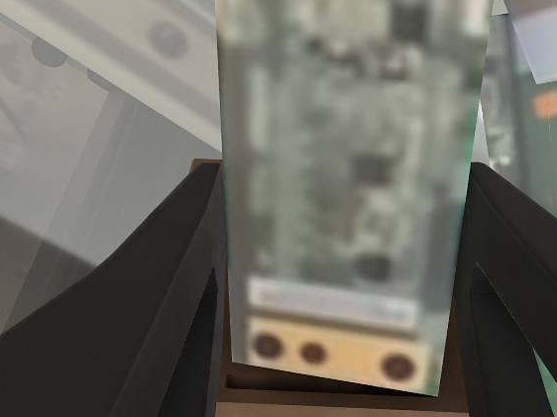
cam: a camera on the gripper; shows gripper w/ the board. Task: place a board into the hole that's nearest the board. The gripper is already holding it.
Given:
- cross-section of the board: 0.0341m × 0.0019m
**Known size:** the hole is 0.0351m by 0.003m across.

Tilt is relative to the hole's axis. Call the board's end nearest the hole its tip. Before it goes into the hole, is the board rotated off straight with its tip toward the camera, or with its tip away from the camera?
It's rotated with its tip toward the camera.
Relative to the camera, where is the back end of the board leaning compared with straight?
Away from the camera
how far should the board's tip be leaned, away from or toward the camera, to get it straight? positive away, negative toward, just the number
+10°
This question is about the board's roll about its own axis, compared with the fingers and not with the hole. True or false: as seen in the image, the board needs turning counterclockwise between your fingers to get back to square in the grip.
True
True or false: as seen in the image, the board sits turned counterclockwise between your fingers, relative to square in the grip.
False
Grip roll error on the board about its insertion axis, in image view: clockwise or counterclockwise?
clockwise
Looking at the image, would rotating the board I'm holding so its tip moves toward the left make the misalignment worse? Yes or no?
No
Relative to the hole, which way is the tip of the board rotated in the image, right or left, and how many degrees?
Right, 2 degrees
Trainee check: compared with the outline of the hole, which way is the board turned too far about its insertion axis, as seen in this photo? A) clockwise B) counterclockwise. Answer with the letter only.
A
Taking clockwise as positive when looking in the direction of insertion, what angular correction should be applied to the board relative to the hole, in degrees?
-12°
